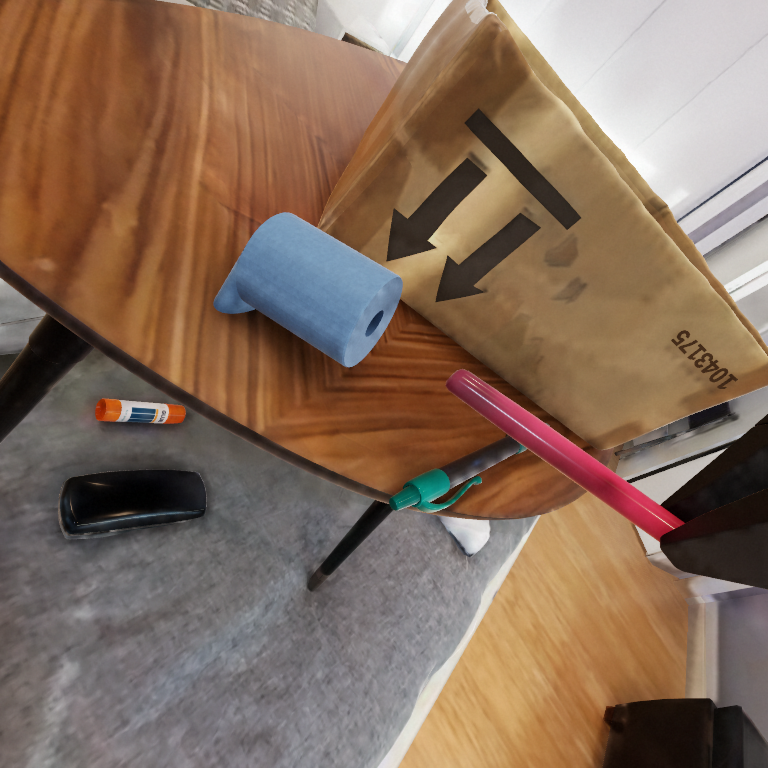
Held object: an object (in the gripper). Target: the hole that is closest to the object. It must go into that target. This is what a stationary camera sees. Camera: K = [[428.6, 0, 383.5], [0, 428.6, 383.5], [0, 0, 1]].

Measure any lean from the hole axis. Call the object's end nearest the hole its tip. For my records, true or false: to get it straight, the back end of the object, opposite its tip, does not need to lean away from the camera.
True

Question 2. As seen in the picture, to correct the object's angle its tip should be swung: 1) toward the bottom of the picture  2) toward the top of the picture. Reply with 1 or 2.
1

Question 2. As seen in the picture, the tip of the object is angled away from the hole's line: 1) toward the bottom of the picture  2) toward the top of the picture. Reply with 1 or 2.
2

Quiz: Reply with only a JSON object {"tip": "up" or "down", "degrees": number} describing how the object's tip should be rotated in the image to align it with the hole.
{"tip": "down", "degrees": 4}

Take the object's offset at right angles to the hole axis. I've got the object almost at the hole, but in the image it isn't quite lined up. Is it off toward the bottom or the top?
bottom

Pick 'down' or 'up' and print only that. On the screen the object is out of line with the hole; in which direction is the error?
down
